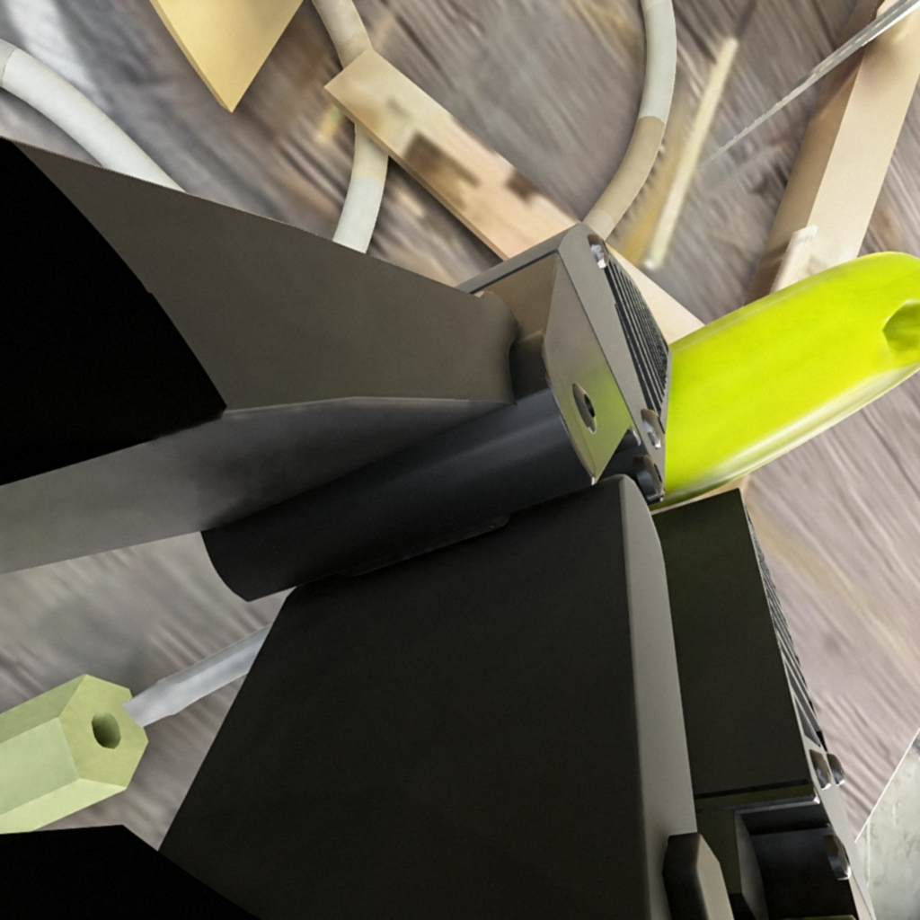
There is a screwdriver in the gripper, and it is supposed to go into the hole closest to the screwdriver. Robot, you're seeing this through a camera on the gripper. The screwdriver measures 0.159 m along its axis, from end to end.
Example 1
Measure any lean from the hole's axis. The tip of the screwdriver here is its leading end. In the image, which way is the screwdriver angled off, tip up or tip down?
Tip down
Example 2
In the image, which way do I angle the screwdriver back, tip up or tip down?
Tip up
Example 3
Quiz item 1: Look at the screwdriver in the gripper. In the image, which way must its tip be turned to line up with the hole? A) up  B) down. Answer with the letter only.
A
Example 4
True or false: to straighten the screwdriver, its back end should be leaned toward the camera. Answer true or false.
true
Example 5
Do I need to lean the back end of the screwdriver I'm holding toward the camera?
Yes.
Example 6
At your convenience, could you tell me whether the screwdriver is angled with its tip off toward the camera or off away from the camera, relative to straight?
Toward
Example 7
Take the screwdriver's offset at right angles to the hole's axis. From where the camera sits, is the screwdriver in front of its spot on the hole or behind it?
in front
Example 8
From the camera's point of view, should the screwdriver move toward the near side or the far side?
Toward the far side.
